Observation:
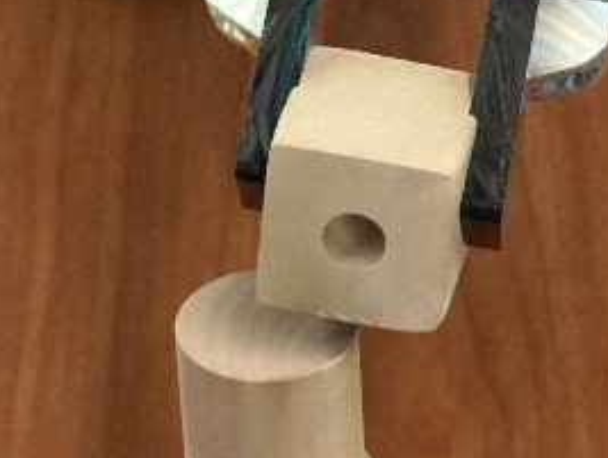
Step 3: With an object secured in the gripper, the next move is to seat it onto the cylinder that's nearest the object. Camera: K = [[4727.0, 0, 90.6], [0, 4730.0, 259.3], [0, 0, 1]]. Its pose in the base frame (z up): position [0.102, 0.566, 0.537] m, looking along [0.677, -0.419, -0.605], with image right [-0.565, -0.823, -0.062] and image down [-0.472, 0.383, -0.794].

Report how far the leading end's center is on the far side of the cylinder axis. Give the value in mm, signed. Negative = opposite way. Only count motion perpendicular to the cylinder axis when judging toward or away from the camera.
2.3
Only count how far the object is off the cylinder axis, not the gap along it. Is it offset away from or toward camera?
Away
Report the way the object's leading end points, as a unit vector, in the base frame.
[0.04, 0.10, -0.99]
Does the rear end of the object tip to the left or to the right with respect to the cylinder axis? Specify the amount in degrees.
Right, 6°
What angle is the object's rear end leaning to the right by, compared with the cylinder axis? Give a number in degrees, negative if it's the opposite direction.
6
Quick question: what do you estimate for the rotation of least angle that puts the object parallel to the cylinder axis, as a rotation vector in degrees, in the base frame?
[-6, 3, 0]
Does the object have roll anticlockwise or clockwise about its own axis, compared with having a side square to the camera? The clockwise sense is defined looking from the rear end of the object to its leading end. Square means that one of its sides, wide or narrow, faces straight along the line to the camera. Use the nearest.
Clockwise
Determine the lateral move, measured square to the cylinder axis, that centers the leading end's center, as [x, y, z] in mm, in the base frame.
[7.1, 14.1, 0.0]
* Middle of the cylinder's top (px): [266, 323]
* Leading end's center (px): [364, 271]
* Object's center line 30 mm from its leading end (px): [380, 111]
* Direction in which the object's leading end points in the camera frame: [-0.05, 0.81, 0.59]
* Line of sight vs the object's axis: 54°
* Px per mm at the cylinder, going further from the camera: 4.0
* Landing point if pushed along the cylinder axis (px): [365, 310]
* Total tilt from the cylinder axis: 6°
